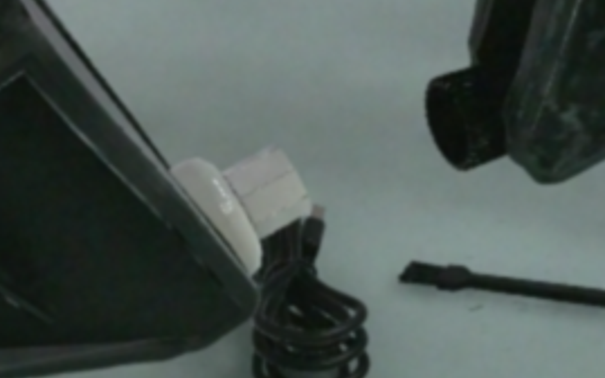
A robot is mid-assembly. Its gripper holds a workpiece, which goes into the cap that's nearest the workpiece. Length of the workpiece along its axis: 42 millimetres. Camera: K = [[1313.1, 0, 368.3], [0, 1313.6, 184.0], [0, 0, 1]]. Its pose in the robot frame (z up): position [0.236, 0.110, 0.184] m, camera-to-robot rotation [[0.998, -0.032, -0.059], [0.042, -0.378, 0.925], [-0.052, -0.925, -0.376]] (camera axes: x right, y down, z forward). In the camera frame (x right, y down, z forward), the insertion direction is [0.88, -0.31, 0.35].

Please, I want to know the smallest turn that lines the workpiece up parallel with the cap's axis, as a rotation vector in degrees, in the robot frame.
[-6, 11, 3]
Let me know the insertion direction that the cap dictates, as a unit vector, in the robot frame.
[0.87, 0.47, 0.11]
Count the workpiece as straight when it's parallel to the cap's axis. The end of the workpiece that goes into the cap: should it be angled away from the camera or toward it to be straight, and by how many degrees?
Away from the camera, 8°
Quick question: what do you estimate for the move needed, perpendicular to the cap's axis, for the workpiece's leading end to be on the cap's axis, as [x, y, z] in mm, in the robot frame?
[-0.1, 0.3, -0.5]
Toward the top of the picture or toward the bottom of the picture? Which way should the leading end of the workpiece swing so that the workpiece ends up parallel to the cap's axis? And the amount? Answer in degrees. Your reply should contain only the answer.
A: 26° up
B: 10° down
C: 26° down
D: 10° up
B
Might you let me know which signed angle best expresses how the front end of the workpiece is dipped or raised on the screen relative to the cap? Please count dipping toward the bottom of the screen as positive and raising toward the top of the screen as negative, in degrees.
-10°
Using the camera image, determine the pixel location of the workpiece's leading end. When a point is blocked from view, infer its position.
(292, 177)
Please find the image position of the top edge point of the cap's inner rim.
(433, 86)
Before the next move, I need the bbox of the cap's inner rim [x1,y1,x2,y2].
[426, 86, 468, 164]
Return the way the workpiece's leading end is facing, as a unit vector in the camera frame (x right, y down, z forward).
[0.85, -0.48, 0.21]
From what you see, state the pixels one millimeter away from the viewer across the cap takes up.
2.5
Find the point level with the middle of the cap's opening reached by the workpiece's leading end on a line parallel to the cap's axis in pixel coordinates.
(447, 123)
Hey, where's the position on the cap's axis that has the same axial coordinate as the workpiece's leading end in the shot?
(292, 179)
